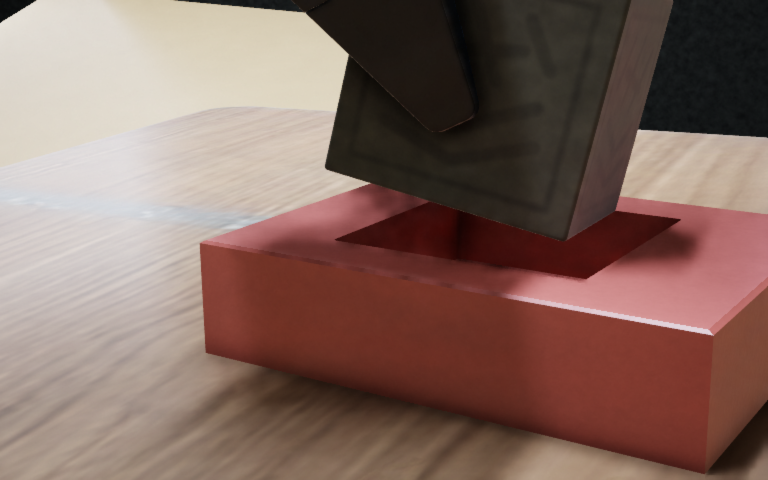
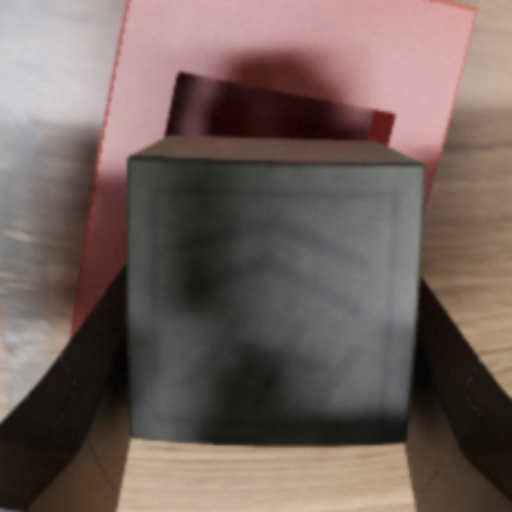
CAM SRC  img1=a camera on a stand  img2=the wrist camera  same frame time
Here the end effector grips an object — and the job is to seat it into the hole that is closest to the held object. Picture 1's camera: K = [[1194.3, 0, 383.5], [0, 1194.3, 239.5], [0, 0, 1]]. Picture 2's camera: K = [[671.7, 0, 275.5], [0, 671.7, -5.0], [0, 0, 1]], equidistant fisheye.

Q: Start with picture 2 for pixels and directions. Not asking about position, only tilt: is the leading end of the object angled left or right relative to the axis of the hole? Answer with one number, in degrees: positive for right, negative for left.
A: 3
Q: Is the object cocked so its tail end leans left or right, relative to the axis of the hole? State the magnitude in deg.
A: 3 deg left
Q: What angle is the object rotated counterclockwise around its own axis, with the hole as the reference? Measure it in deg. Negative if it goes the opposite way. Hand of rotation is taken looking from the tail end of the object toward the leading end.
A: 10
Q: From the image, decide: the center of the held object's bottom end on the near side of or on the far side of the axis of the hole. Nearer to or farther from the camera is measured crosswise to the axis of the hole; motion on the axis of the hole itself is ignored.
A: far side
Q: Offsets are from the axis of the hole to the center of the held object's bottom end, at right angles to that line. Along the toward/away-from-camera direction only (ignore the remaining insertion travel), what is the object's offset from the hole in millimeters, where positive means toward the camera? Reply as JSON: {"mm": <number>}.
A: {"mm": -8}
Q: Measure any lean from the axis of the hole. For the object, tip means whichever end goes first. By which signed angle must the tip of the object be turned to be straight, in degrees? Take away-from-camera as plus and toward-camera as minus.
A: -13°
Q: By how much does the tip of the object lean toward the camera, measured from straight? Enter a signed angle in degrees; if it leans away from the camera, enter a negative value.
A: -13°
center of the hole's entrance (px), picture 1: (511, 229)
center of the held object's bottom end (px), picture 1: (476, 192)
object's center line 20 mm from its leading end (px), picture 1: (497, 107)
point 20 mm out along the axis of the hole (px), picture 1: (513, 143)
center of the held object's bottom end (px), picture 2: (269, 247)
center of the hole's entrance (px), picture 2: (263, 205)
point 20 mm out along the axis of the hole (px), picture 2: (273, 237)
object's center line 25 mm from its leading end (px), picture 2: (270, 274)
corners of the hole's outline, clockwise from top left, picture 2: (177, 70), (396, 113), (339, 316), (135, 287)
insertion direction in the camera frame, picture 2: [-0.12, -0.07, 0.99]
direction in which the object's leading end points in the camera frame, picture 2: [-0.02, 0.14, 0.99]
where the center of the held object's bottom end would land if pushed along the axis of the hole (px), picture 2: (266, 234)
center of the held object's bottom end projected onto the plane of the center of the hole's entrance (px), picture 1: (476, 227)
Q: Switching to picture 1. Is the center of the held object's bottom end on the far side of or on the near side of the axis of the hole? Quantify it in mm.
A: 2 mm to the far side
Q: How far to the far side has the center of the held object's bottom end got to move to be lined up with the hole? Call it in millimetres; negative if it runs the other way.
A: -2
